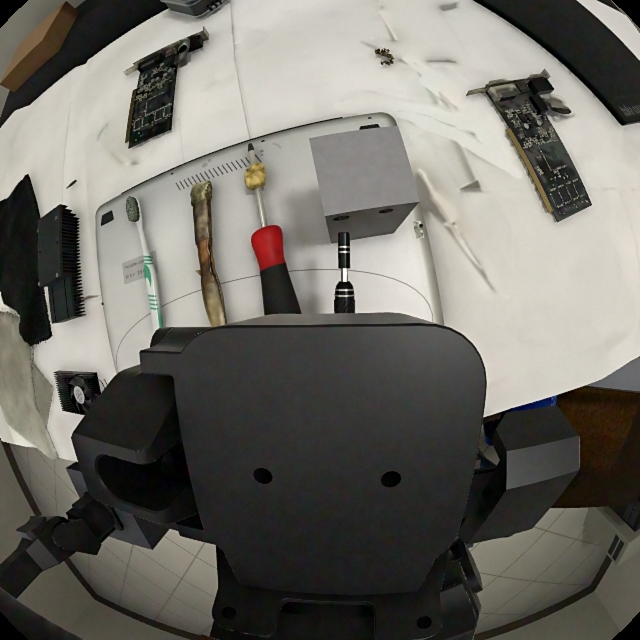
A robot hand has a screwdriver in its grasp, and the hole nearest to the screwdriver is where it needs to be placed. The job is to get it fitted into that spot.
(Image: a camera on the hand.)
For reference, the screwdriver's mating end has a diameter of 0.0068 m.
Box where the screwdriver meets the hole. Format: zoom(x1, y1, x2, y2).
zoom(300, 190, 400, 290)
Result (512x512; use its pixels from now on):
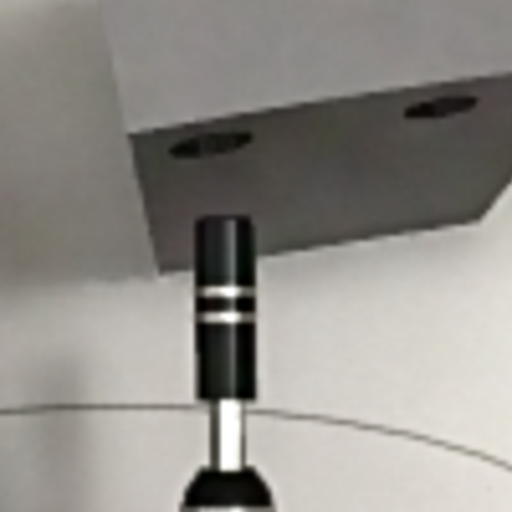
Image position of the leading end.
[224, 218]
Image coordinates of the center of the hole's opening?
[211, 144]
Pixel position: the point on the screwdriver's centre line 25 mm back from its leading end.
[227, 453]
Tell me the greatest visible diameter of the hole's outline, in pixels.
79 px
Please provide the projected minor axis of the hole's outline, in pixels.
20 px
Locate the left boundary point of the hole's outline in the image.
[172, 152]
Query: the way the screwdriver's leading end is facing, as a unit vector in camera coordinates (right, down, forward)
[-0.02, -0.98, -0.19]
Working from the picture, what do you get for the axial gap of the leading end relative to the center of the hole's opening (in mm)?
7.7 mm
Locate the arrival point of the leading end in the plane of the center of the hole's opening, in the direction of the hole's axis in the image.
[210, 149]
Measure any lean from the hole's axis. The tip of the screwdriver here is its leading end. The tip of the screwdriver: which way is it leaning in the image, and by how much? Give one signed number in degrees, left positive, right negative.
-10°
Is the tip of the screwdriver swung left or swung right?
It's swung right.
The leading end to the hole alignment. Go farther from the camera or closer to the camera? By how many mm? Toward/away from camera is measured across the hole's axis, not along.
Closer, 2.0 mm
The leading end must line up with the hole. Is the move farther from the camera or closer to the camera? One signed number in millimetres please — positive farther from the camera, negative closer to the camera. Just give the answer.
-2.0
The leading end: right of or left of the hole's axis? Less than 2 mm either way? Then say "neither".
neither
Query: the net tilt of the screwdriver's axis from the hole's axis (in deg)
12 deg
